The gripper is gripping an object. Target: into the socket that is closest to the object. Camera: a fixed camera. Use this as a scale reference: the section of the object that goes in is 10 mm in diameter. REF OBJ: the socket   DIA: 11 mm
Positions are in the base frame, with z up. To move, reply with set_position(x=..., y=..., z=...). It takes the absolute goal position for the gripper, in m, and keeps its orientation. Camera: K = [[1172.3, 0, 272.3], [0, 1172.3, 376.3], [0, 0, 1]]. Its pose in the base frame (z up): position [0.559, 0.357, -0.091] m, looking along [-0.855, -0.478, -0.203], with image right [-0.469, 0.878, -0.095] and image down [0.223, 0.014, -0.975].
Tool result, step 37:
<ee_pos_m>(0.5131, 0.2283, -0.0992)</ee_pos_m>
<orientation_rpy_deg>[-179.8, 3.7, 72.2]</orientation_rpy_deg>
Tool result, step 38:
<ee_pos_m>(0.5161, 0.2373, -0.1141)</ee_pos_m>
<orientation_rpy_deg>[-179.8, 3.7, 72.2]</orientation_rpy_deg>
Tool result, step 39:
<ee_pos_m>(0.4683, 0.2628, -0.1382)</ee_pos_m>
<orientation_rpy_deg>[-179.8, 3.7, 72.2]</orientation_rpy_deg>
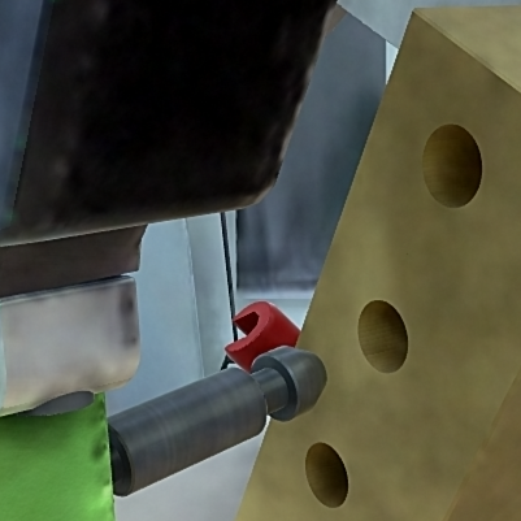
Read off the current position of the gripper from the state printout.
(0.4683, 0.2628, -0.1382)
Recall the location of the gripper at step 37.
(0.5131, 0.2283, -0.0992)
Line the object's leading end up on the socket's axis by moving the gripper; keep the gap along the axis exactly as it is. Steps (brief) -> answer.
Now at (0.4683, 0.2628, -0.1382)
Move by (0.0004, 0.0008, 0.0028)
x: 0.4683 + 0.0004 = 0.4687
y: 0.2628 + 0.0008 = 0.2636
z: -0.1382 + 0.0028 = -0.1354
So: set_position(x=0.4687, y=0.2636, z=-0.1354)
